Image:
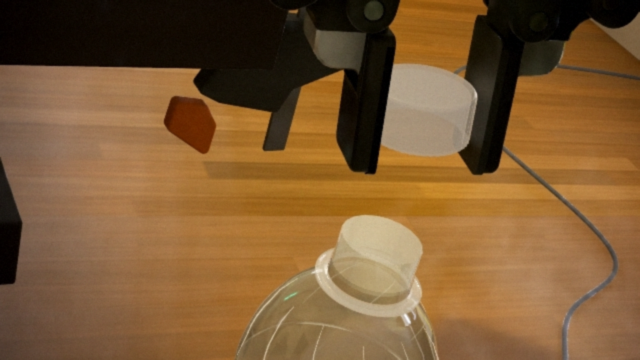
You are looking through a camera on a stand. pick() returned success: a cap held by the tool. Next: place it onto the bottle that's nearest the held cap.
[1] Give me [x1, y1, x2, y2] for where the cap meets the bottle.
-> [240, 50, 520, 330]
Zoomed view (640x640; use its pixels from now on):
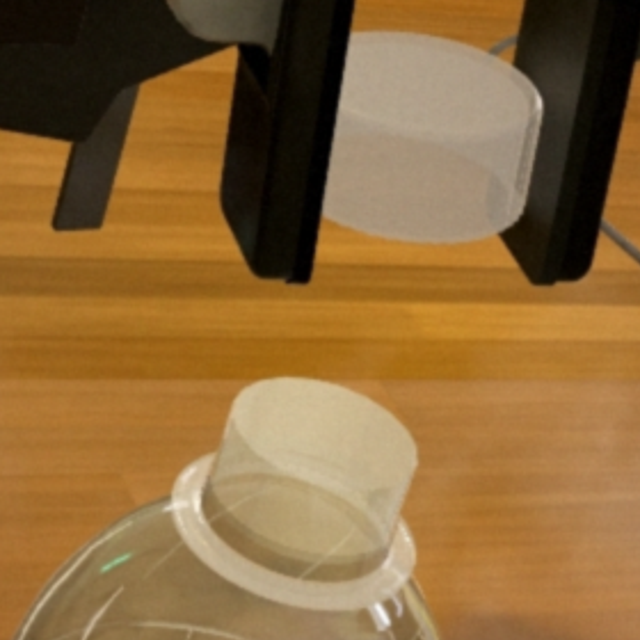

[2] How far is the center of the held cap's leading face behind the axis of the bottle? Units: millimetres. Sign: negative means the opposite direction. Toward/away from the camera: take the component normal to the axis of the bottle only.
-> +1.6

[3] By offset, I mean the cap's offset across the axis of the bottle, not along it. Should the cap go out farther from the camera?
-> No
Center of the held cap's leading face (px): [401, 183]
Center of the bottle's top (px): [325, 431]
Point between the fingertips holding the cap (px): [398, 251]
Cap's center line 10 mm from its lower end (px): [415, 107]
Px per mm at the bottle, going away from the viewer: 4.2
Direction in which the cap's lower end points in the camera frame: [-0.12, 0.86, 0.50]
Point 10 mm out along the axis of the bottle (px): [347, 365]
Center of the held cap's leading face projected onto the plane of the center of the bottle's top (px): [320, 423]
